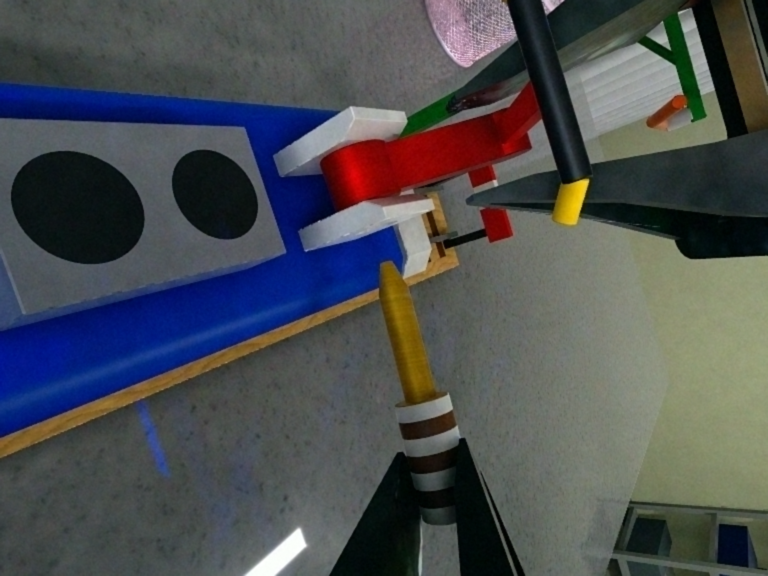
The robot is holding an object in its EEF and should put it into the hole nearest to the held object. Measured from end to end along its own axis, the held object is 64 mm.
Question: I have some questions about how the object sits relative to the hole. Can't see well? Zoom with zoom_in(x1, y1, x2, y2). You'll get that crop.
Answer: zoom_in(290, 170, 500, 380)
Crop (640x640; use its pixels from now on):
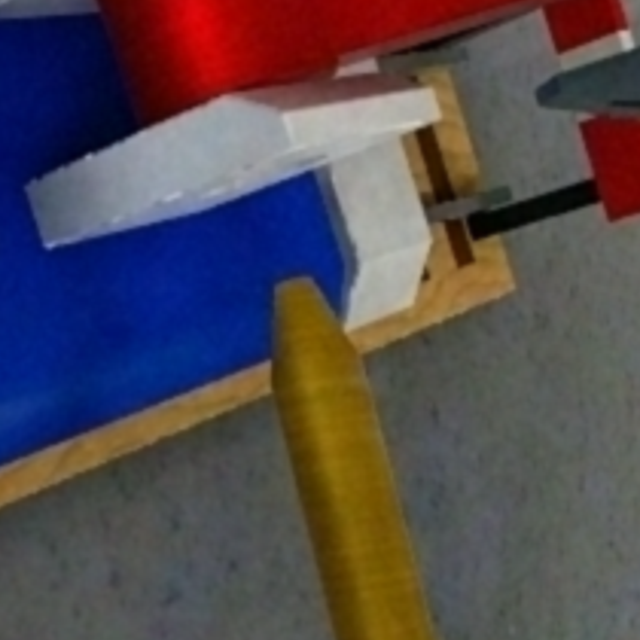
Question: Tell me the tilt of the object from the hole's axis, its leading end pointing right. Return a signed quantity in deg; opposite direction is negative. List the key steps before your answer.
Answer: Leading end at (293, 282)
20 mm back along its center line: (352, 512)
If it were straight, that would be at (360, 505)
The difference has a component of 10.0 px left
At about 11.87 px/mm, that's 10.0 / 11.87 = 0.8 mm
Its tail end leans asin(0.8 / 20) = 2° that way, so its leading end points right
So: 2
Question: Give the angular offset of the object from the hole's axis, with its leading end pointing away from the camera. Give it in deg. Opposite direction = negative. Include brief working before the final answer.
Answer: If it were straight, the object would be seen about 91° from end-on
It's seen about 80° from end-on
Its tail end leans 91 - 80 = 11° closer to the camera, so its leading end points farther from the camera
So: 11
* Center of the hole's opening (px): (265, 173)
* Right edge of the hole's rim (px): (322, 156)
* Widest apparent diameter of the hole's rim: 117 px
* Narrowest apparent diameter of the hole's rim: 7 px
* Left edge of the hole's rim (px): (208, 191)
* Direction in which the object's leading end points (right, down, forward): [-0.25, -0.96, 0.12]
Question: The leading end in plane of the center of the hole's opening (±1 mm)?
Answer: No
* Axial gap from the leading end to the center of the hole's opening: 9.5 mm
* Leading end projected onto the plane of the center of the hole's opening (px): (260, 173)
